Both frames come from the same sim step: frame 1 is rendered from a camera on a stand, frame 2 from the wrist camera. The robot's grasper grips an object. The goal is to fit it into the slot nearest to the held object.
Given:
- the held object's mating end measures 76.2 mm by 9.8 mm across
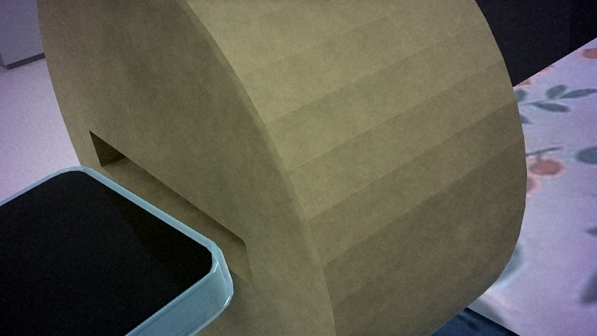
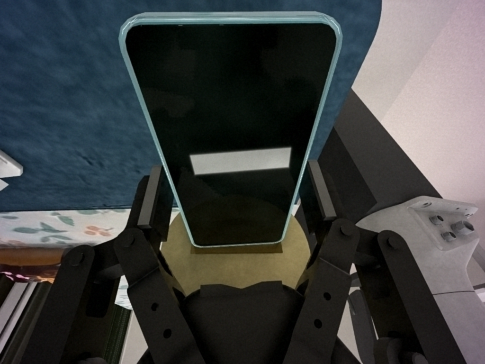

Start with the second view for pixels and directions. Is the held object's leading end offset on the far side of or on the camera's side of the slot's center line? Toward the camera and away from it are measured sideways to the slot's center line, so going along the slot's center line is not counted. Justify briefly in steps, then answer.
The second view: leading end at (238, 240), slot at (237, 246)
The first view: leading end at (150, 215), slot at (158, 196)
Let g be the gap along the axis, d the offset away from the second view's camera, and s the offset to the right in the second view
s ≈ 0.1 mm
In the second view it looks 5.0 mm out along the axis: 0.38 g + 0.93 d = 5.0
In the first view it looks 3.6 mm out along the axis: 0.96 g + 0.19 d + 0.22 s = 3.6
Solving: g = 2.9 mm, d = 4.2 mm
=> far side
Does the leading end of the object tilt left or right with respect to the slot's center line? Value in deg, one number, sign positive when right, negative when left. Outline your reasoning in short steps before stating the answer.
Leading end at (238, 240)
50 mm back along its center line: (237, 205)
If it were straight, that would be at (242, 209)
The difference has a component of 6.0 px left
At about 1.46 px/mm, that's 6.0 / 1.46 = 4.1 mm
Its back end leans asin(4.1 / 50) = 5° that way, so its leading end points right
=> +5
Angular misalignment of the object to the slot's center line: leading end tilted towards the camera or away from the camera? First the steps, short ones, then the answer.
If it were straight, the object would be seen about 24° from end-on
It's seen about 28° from end-on
Its back end leans 28 - 24 = 4° away from the camera, so its leading end points towards the camera
=> towards
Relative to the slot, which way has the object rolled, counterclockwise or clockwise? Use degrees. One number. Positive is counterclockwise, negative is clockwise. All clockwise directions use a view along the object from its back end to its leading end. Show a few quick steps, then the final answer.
Across its leading end, its midline runs from (199, 242) to (276, 238)
Matched to the slot, that would run from (199, 241) to (276, 239)
So it's rolled about 1° counterclockwise
=> +1
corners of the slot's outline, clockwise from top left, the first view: (88, 129), (244, 241), (255, 289), (101, 167)
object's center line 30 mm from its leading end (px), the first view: (38, 286)
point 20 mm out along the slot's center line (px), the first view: (81, 234)
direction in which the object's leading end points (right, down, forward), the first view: [0.71, -0.49, 0.50]
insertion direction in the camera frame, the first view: [0.77, -0.41, 0.49]
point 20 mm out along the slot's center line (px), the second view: (238, 236)
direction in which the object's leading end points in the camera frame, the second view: [0.00, 0.69, 0.72]
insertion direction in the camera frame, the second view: [-0.08, 0.64, 0.77]
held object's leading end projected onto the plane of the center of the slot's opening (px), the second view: (238, 241)
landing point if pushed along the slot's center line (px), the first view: (161, 209)
